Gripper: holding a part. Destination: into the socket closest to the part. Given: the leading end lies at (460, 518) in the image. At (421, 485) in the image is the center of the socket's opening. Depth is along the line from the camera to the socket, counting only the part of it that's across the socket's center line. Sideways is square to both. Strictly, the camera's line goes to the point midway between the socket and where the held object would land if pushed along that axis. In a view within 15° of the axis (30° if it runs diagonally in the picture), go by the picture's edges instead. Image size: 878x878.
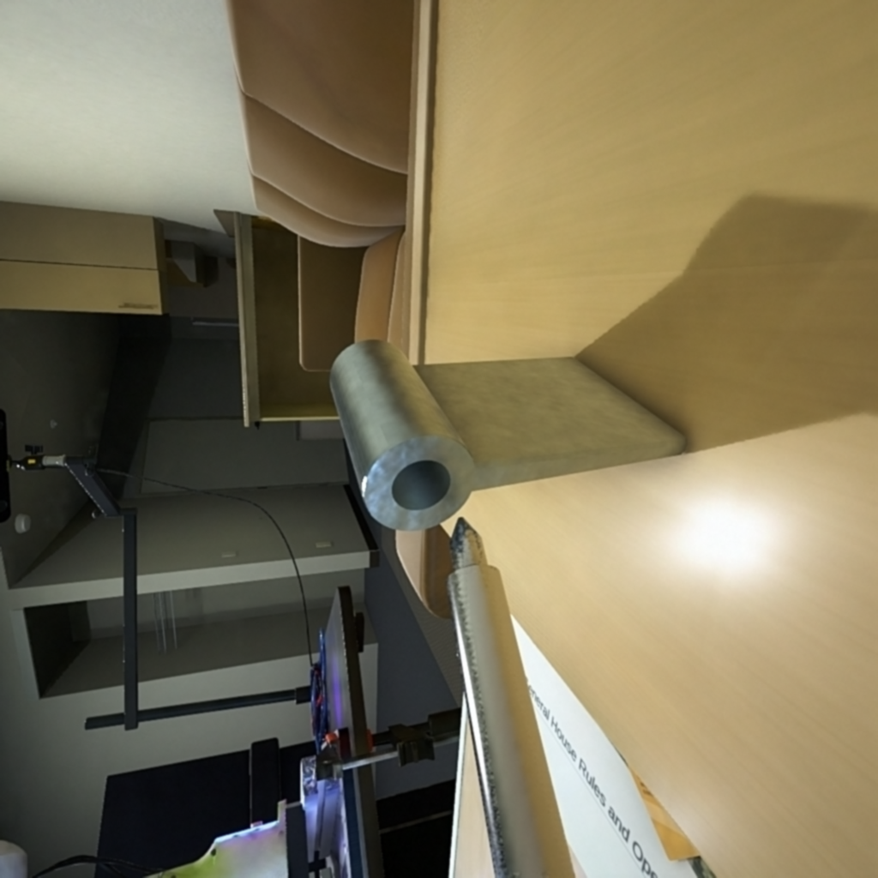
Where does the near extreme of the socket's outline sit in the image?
(410, 464)

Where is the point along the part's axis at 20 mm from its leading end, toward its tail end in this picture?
(482, 624)

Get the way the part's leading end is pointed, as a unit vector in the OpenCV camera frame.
[-0.14, -0.74, 0.66]

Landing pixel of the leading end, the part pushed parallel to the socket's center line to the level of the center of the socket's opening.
(455, 509)

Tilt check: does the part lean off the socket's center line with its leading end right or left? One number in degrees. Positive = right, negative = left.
+13.7

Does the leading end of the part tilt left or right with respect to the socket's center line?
Right

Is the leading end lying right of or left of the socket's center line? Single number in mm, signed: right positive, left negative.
+4

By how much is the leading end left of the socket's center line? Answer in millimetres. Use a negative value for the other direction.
-4

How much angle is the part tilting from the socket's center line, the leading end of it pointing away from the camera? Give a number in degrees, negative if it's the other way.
-12.8

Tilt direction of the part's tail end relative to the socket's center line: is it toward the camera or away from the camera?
Away

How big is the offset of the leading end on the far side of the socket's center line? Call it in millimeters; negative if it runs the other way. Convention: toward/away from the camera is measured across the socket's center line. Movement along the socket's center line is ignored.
+9

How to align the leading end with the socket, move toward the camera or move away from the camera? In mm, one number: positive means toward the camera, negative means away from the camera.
+9

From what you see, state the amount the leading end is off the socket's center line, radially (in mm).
10
